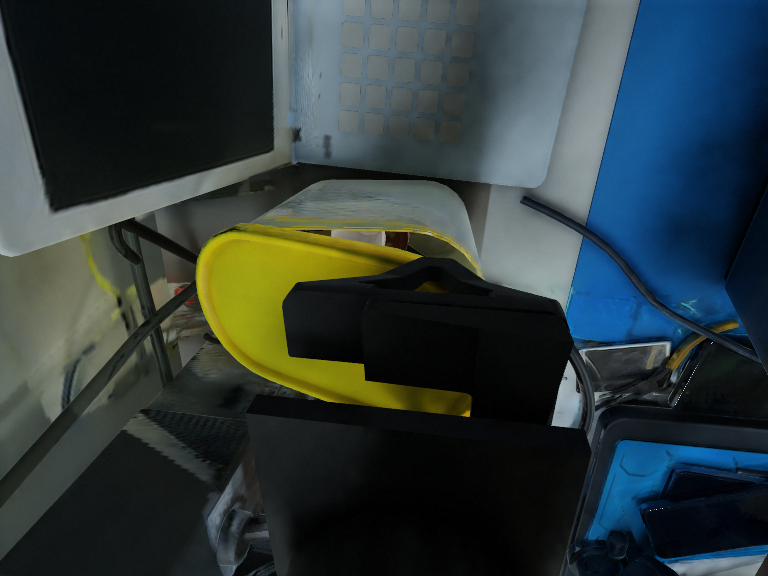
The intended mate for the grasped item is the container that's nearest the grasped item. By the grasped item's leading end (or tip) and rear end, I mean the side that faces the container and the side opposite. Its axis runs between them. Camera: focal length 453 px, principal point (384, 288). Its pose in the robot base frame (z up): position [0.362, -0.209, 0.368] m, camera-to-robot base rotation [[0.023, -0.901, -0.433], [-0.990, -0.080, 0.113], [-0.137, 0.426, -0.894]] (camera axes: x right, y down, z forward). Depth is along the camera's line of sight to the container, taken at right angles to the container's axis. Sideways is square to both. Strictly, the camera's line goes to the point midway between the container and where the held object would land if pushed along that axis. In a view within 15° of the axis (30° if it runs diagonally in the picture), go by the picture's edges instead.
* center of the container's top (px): (341, 297)
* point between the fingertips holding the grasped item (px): (436, 349)
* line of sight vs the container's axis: 30 degrees
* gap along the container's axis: 32.4 mm
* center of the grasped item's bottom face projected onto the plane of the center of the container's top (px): (344, 291)
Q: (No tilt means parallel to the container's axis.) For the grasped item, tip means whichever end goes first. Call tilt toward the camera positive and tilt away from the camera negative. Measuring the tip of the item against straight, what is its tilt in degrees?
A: +10°
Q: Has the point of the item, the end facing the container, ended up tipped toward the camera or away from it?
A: Toward the camera
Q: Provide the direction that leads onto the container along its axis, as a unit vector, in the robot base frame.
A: [0.00, 0.00, -1.00]
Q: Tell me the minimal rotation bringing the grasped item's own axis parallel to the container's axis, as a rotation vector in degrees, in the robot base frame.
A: [20, 2, 0]
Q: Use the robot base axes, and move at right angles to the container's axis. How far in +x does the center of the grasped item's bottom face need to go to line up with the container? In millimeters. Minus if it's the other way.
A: -4.4
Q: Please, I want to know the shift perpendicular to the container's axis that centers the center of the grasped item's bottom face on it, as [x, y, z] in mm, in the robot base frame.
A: [-4.4, 1.5, 0.0]
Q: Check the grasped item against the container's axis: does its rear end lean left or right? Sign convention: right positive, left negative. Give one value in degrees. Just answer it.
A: -18
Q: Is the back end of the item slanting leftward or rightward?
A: It slants leftward.
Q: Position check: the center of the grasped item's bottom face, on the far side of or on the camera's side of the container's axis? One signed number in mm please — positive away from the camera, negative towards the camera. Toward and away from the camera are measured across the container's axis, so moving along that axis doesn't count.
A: -4.6
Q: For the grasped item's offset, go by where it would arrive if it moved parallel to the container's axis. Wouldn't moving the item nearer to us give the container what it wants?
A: No
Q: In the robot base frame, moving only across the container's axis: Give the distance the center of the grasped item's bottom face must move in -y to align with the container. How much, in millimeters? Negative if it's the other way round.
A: -1.5
